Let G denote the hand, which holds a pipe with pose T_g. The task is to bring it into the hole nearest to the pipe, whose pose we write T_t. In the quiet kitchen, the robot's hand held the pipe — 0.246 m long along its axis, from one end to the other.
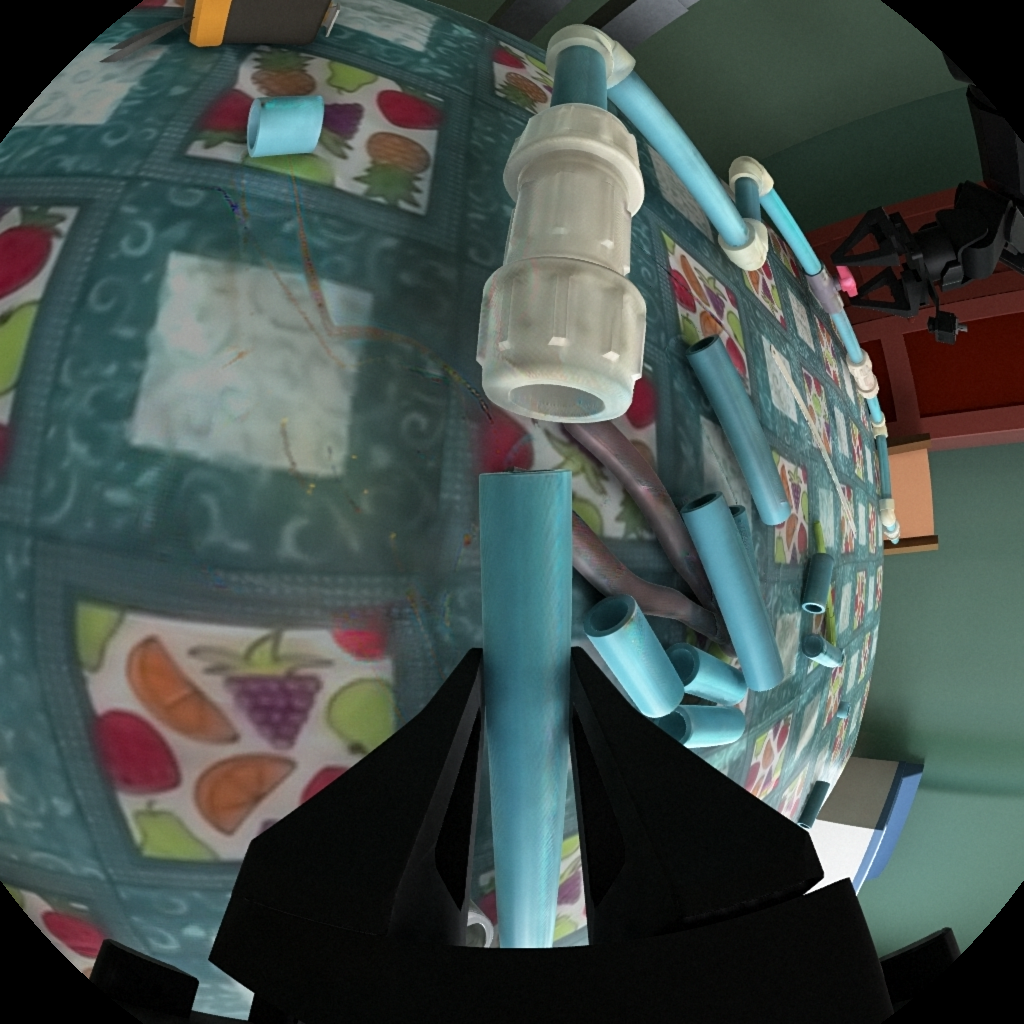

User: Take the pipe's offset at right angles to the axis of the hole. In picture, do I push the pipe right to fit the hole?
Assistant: Yes
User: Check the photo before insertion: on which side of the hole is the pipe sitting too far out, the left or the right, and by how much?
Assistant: The left, 5.4 mm
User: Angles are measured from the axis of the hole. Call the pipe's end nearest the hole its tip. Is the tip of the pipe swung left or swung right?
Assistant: It's swung left.
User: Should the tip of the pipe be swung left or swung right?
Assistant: It should be swung right.
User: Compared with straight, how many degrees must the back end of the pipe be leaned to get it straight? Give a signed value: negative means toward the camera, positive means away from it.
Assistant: -10°
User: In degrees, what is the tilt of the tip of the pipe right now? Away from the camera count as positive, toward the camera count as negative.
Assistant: -10°
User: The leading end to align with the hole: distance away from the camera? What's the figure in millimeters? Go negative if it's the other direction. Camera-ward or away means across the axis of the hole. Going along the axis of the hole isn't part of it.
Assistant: -0.2
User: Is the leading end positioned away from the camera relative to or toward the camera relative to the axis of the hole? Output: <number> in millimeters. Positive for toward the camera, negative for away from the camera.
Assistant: -0.2
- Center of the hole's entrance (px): x=556, y=402
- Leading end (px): x=525, y=469
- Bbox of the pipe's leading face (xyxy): [479, 468, 571, 469]
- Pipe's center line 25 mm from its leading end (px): x=526, y=577
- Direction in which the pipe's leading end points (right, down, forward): [-0.01, -1.00, -0.08]
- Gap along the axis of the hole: 16.5 mm
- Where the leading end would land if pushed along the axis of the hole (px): x=533, y=400
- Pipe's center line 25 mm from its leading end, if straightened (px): x=511, y=579
